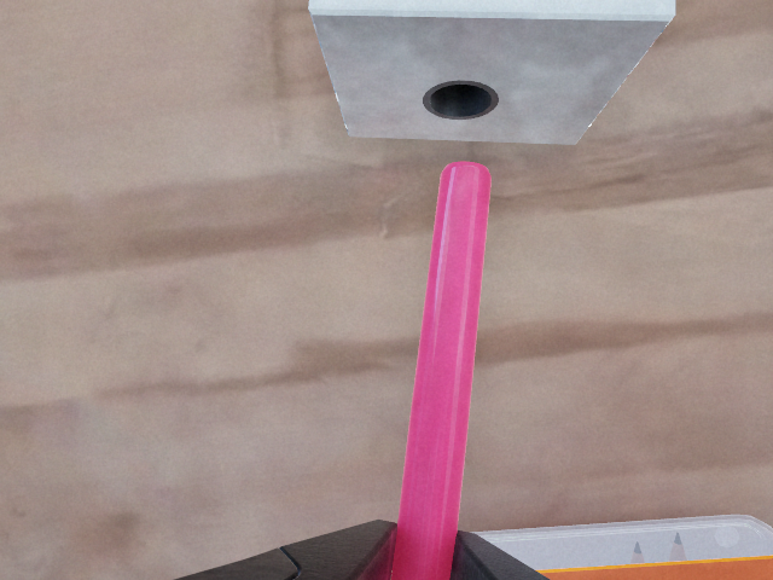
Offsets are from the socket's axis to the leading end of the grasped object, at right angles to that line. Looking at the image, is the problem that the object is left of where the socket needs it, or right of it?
It's right of it.

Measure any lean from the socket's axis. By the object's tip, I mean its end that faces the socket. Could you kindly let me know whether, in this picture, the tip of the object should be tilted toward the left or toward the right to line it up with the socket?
The tip should be tilted toward the left.

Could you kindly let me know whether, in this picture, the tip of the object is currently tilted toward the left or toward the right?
The tip is tilted toward the right.

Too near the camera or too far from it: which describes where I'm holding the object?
Too near the camera.

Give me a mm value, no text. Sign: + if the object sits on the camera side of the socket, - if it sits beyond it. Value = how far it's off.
1

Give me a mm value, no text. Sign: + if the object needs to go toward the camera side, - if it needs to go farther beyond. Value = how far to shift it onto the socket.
-1
